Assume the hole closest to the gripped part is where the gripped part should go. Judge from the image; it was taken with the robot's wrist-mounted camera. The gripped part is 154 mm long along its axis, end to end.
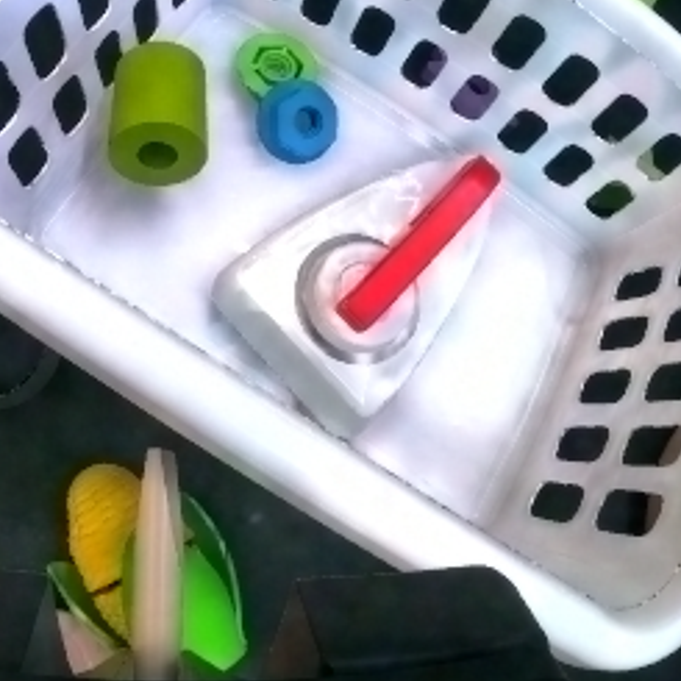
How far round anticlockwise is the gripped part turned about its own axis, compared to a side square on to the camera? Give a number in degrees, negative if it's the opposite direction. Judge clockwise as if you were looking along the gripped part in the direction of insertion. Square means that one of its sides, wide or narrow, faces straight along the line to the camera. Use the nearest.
18
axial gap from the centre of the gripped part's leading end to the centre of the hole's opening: 96.0 mm
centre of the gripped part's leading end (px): [161, 449]
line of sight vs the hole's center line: 49 deg
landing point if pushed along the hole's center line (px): [167, 151]
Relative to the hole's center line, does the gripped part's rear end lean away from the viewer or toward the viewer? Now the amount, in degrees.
11 deg away
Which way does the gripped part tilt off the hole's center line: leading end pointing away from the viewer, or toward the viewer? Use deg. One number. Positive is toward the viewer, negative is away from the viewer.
11
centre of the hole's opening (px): [157, 155]
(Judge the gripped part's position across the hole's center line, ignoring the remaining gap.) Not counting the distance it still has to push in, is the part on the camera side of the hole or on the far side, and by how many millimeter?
On the camera side, 2.4 mm.
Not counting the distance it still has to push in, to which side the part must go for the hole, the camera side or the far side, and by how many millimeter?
To the far side, 2.4 mm.
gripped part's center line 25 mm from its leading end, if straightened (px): [160, 549]
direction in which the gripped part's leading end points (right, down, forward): [0.02, -0.95, 0.31]
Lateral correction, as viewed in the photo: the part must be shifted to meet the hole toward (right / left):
Left
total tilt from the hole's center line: 11 deg
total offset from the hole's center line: 4.0 mm
